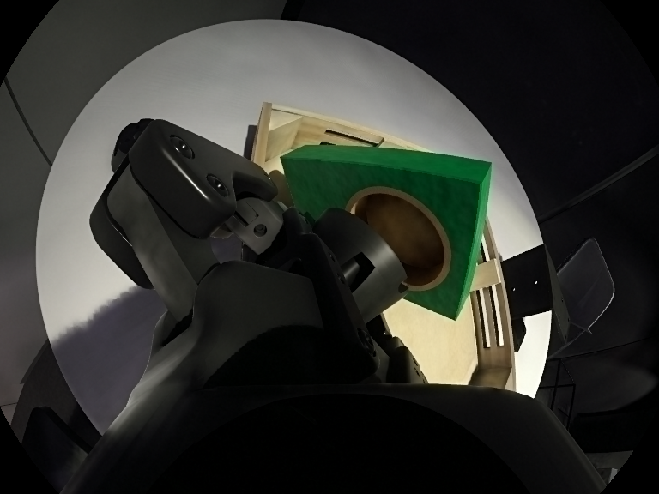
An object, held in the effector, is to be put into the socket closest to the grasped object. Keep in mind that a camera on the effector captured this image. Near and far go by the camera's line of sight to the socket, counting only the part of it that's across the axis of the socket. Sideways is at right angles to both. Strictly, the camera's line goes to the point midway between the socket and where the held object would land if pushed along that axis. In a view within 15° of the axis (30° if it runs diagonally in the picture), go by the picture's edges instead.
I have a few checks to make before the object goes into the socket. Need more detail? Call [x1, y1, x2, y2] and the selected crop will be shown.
[250, 150, 450, 350]
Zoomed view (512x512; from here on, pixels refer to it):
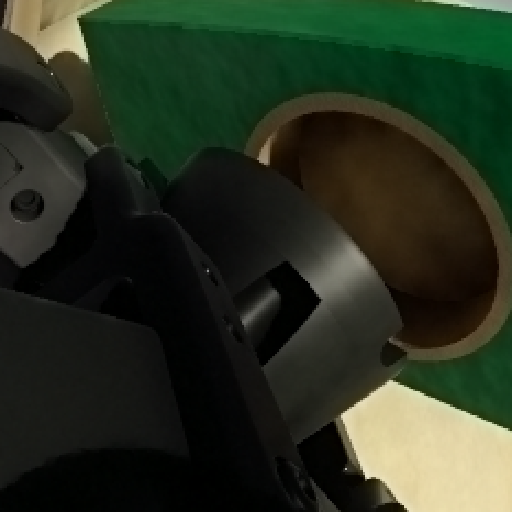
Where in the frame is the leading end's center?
[288, 270]
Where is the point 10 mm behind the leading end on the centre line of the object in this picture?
[255, 301]
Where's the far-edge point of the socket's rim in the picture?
[309, 297]
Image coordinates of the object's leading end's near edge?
[330, 216]
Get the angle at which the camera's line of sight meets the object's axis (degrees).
69°
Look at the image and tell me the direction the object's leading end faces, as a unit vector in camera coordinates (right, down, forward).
[0.72, -0.63, 0.29]
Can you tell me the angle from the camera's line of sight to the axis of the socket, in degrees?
48°
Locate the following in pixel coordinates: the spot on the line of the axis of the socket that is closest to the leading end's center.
[320, 291]
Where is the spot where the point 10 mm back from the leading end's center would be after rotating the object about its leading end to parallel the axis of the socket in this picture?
[260, 299]
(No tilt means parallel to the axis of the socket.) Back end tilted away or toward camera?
away
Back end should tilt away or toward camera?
toward
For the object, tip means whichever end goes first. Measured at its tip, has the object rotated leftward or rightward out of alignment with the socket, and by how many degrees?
Rightward, 2°
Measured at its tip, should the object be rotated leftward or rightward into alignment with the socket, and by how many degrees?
Leftward, 2°
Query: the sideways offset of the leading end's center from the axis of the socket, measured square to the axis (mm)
8.1 mm
